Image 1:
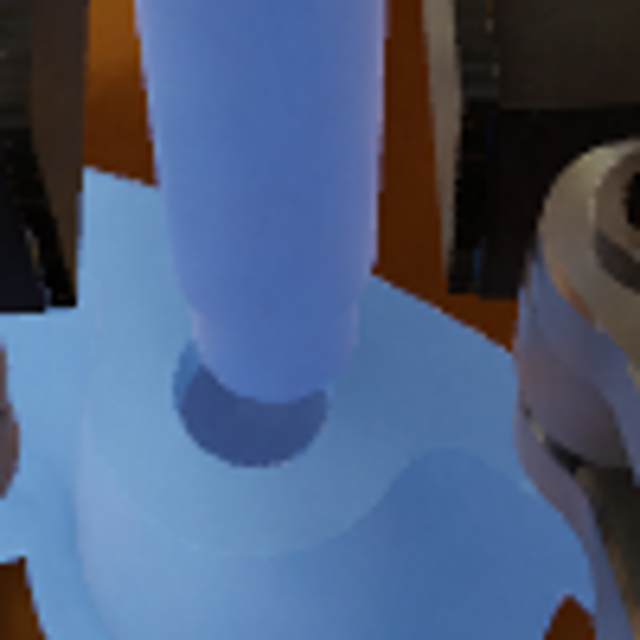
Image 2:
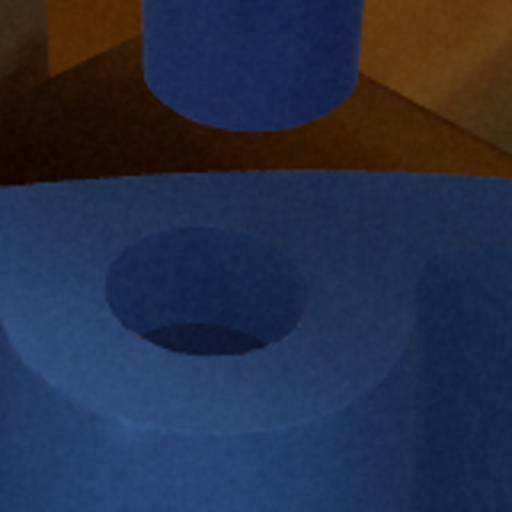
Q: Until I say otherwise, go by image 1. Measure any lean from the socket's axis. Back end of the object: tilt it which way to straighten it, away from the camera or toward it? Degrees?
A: Toward the camera, 4°

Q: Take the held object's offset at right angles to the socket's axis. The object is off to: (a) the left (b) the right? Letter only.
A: b

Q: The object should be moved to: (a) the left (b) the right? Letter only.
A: a

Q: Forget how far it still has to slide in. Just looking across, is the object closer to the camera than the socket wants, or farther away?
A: closer

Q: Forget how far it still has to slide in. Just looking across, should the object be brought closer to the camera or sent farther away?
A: farther away

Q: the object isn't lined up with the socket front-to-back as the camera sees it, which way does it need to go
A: back, away from the camera
